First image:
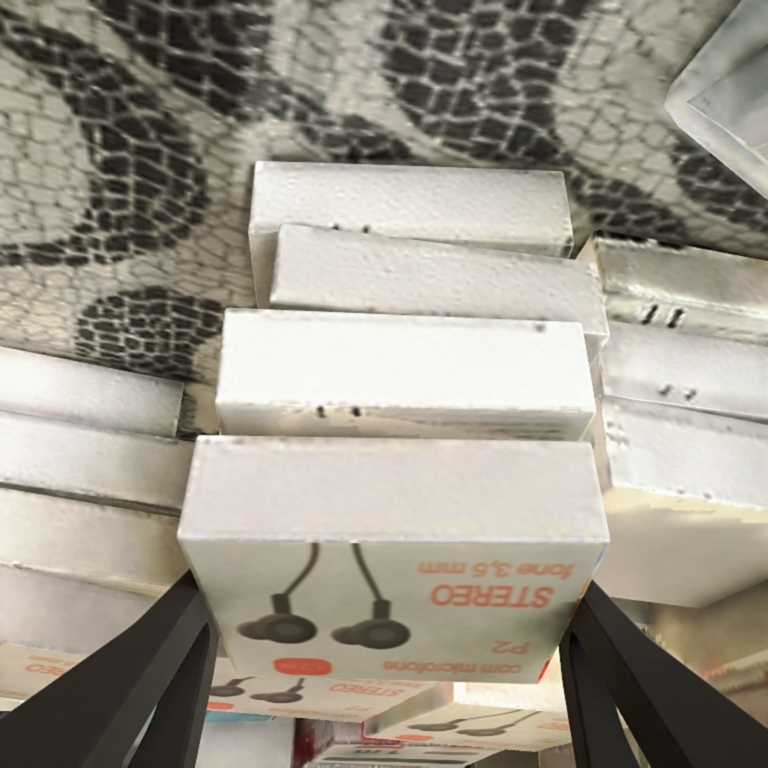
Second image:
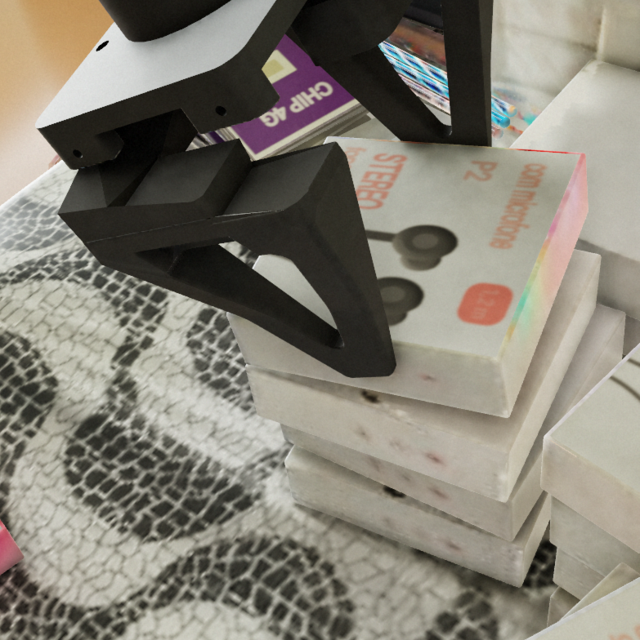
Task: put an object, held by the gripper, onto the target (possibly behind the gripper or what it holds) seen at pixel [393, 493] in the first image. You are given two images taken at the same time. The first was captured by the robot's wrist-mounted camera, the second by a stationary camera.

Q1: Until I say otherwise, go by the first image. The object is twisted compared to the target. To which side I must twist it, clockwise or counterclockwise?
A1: Clockwise
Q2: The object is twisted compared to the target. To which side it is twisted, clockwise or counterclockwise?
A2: Counterclockwise
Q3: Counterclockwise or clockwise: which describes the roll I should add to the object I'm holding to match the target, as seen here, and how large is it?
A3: Clockwise, 3°.
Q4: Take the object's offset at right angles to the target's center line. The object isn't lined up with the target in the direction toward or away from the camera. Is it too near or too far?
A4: Too near
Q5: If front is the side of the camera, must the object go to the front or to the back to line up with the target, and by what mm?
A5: To the back, 1 mm.
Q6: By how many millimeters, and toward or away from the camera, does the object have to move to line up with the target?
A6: 1 mm away from the camera.
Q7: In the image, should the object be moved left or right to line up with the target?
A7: Right
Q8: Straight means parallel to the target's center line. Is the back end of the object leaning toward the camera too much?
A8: Yes
